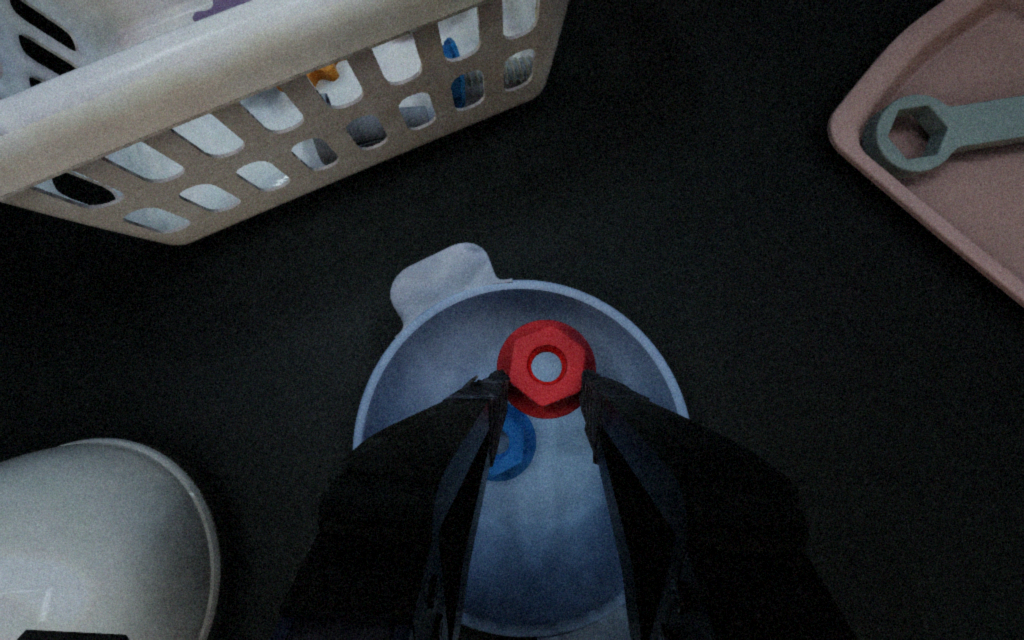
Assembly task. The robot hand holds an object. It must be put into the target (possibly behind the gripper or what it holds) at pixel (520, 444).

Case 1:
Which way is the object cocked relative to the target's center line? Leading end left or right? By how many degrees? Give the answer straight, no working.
Right, 1 degree

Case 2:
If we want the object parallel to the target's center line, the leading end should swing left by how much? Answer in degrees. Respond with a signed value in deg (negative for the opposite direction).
+1

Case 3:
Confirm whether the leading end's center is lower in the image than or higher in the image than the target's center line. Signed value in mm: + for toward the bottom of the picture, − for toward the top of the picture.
-26.5

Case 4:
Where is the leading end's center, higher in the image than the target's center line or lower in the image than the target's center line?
Higher

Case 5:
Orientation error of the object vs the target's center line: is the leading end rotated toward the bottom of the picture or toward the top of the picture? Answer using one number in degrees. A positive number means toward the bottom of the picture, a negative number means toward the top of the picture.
+1

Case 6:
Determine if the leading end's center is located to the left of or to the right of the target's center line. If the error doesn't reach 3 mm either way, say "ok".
Right

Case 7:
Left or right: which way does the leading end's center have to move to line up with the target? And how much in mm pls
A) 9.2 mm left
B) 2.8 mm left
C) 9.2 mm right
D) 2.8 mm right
A
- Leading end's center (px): [545, 368]
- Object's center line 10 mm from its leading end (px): [546, 365]
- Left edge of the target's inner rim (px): [360, 444]
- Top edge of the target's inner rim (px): [520, 287]
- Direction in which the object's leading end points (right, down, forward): [0.05, 0.21, 0.98]
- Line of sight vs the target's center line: 5 degrees
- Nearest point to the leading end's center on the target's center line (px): [520, 444]
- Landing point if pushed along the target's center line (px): [545, 368]
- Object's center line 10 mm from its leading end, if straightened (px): [547, 366]
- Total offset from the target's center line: 28.0 mm
